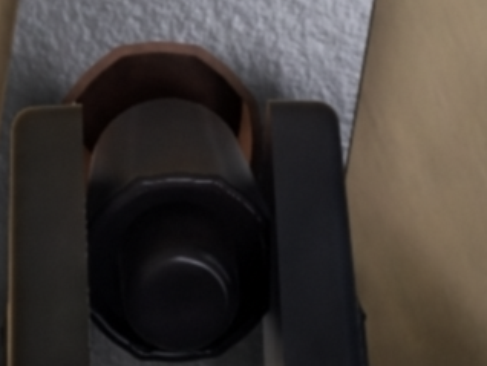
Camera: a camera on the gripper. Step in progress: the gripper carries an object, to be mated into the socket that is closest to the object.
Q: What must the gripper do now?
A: Tilt the object's back end 6.6° closer to the camera, pivoting on its leading end. Then push it straight in.
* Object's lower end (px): (166,169)
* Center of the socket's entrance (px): (159,143)
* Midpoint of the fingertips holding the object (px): (170,167)
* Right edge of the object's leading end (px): (243,166)
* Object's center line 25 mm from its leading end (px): (179,284)
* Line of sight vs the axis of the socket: 15.4°
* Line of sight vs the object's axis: 23.1°
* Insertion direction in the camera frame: [-0.02, -0.08, 1.00]
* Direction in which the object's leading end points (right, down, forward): [-0.06, -0.19, 0.98]
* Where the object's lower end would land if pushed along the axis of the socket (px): (166,147)
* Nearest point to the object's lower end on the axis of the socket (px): (159,165)
